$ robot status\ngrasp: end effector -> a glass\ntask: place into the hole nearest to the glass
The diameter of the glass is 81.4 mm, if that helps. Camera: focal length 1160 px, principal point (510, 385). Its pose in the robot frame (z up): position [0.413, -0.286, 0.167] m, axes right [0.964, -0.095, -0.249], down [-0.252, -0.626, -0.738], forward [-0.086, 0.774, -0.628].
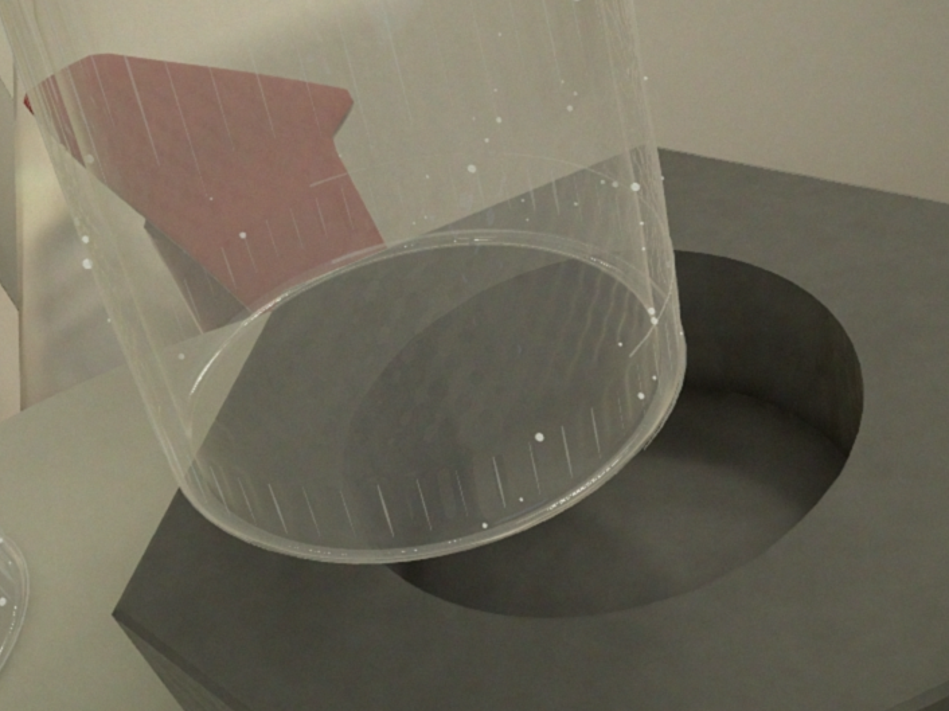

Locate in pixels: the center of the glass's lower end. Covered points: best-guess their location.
(424, 374)

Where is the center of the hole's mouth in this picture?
(590, 405)

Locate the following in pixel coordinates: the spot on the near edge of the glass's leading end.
(470, 555)

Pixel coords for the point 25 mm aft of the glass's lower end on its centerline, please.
(389, 238)

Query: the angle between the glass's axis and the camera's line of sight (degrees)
53.7 deg

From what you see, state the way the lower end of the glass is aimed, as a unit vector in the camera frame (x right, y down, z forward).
[0.16, 0.77, 0.61]

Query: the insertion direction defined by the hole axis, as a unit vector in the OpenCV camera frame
[0.25, 0.74, 0.63]

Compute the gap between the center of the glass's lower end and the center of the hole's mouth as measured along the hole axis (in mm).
10.6 mm

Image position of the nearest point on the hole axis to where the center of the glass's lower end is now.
(575, 354)

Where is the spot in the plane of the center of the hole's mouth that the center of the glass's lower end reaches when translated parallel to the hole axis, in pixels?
(443, 422)

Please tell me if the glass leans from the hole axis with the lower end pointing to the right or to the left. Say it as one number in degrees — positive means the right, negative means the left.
-5.6

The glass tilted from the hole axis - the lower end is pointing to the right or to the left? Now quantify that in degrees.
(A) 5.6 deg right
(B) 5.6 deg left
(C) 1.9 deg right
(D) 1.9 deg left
B

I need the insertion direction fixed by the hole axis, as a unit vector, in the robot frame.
[0.00, 0.00, -1.00]

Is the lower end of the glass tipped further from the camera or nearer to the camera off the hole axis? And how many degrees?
Nearer, 0.8 deg

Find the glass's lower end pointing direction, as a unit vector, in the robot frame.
[-0.10, -0.02, -1.00]

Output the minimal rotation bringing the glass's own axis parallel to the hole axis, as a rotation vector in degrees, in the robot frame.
[1, -6, 0]

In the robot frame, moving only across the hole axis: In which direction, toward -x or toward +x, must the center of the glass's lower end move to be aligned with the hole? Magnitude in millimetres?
+x, 23.8 mm

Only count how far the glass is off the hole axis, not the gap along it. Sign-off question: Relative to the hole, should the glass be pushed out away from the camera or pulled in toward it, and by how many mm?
In toward the camera, 7.5 mm
